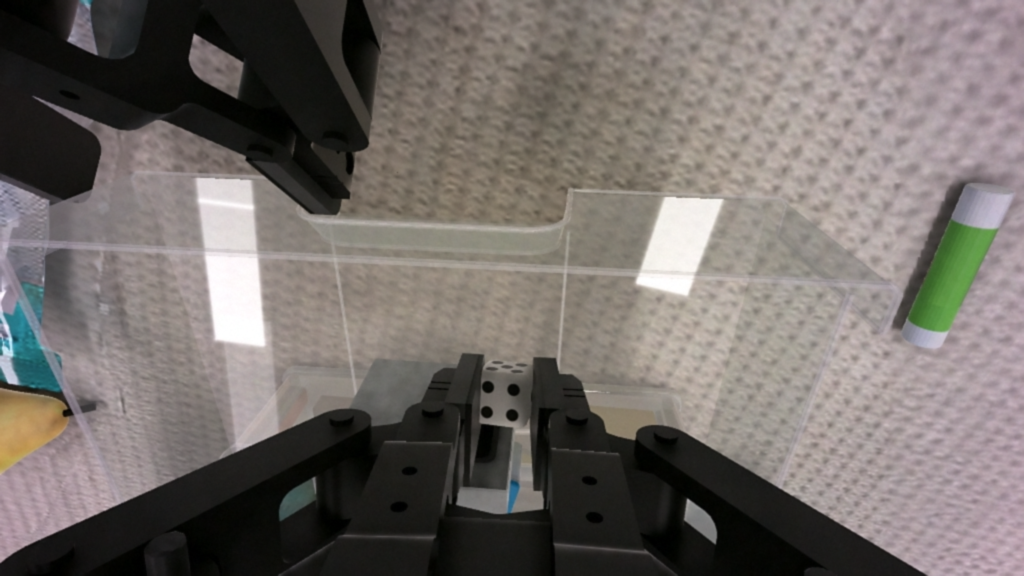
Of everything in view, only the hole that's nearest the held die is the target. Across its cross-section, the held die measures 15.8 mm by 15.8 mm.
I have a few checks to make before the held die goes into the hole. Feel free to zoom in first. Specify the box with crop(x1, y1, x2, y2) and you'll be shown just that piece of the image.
crop(350, 270, 620, 540)
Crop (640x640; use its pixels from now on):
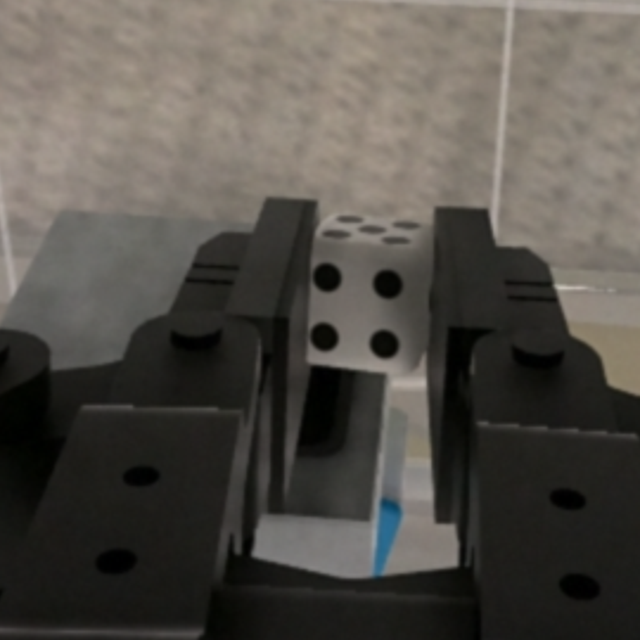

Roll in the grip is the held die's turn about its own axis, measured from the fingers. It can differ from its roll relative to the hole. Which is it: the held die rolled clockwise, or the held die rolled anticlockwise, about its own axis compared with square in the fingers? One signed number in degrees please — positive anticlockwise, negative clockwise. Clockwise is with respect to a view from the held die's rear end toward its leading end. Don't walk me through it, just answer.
-10

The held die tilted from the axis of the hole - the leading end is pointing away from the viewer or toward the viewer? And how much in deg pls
toward, 21°

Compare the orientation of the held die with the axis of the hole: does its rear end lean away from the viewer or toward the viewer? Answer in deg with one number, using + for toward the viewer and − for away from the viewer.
-21

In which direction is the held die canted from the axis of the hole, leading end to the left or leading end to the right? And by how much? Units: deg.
left, 2°

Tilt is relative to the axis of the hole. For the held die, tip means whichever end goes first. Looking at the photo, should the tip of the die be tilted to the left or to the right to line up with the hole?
To the right.

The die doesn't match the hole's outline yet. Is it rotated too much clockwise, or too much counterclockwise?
It's rotated too much clockwise.

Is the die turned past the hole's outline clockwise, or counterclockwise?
clockwise

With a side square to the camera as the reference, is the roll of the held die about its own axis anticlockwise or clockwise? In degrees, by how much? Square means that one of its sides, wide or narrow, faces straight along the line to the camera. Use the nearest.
clockwise, 11°

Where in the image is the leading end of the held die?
(366,351)

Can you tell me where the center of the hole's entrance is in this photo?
(259,380)

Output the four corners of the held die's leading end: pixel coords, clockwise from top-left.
(321,323), (435,337), (415,381), (290,366)

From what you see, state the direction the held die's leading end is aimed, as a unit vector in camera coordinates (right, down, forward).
[-0.05, 0.99, 0.12]

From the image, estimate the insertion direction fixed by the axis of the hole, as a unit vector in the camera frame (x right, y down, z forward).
[-0.03, 0.88, 0.47]

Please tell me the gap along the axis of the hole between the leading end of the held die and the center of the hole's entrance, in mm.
5.7 mm

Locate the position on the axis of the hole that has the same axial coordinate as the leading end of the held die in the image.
(259,346)

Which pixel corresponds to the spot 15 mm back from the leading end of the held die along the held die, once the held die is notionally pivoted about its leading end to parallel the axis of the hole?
(368,256)

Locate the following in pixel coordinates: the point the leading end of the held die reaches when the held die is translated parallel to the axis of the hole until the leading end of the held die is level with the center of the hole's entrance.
(365,385)
